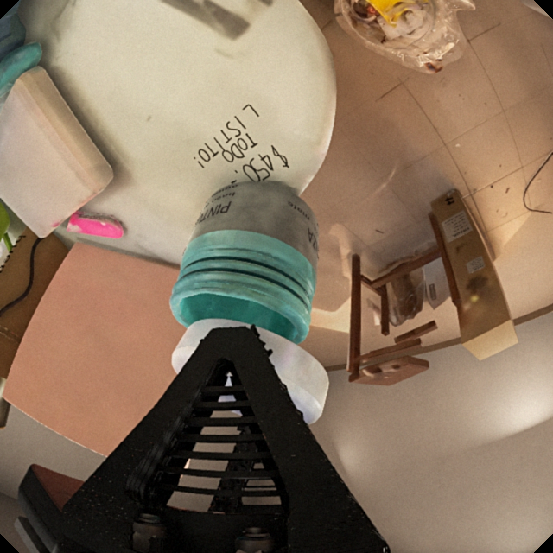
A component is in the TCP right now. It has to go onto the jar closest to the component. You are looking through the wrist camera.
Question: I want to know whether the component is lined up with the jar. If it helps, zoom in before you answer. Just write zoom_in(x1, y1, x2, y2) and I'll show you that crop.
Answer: zoom_in(110, 160, 420, 470)
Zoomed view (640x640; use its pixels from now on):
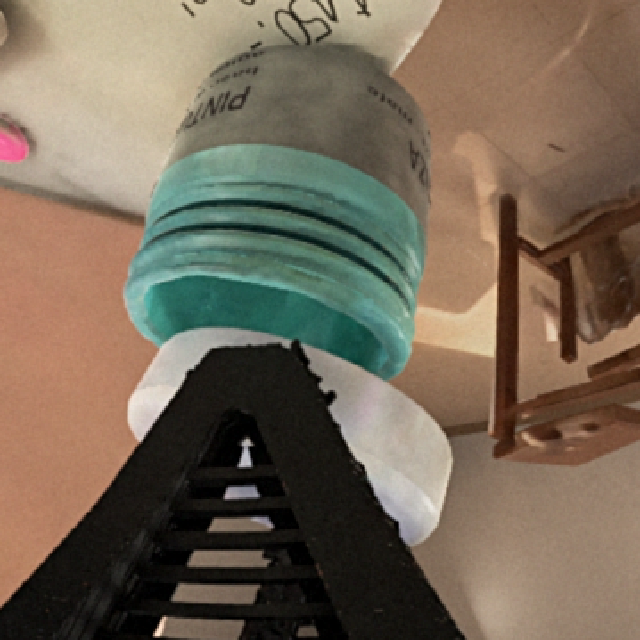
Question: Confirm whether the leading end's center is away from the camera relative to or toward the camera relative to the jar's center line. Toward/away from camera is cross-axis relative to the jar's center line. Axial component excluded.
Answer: away
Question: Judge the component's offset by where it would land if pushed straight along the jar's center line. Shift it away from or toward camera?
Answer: Toward
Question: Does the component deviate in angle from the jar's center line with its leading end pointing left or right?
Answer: right
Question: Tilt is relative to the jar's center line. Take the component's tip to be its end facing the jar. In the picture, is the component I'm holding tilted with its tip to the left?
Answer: No
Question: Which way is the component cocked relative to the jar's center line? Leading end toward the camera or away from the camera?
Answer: away
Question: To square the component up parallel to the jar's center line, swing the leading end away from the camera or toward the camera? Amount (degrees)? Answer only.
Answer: 10 degrees toward
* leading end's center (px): (297, 427)
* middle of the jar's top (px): (261, 346)
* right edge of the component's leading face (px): (442, 478)
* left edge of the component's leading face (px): (159, 367)
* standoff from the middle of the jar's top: 16 mm
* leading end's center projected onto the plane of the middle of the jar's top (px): (309, 359)
